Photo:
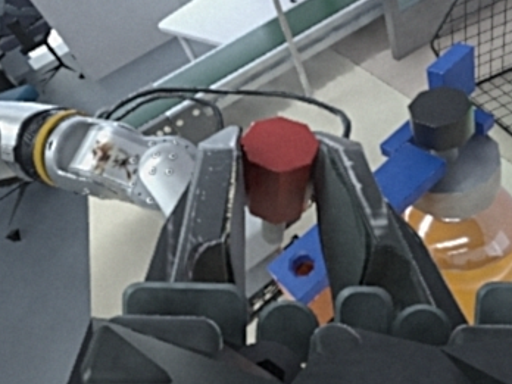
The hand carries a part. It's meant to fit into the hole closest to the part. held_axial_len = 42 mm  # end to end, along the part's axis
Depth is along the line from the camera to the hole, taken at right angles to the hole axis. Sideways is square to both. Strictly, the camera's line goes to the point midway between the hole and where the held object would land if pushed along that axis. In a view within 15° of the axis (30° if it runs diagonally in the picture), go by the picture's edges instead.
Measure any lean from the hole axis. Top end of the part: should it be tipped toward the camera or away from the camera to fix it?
away
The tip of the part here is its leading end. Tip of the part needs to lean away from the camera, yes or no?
No
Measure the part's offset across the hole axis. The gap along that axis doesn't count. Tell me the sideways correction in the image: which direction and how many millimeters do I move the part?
Right, 5 mm
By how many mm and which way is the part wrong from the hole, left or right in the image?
5 mm left
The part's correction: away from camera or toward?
Away from the camera.
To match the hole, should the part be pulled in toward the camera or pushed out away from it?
Pushed out
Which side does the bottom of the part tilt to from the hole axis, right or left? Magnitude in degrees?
Left, 18.8 degrees
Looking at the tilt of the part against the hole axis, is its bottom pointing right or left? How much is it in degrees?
Left, 18.8 degrees
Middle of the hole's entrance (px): (302, 263)
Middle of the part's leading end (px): (271, 239)
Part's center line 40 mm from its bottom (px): (279, 147)
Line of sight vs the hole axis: 33.7 degrees
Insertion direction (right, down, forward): [0.37, 0.70, 0.61]
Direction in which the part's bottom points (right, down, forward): [0.00, 0.71, 0.70]
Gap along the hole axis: 24 mm
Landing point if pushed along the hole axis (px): (295, 279)
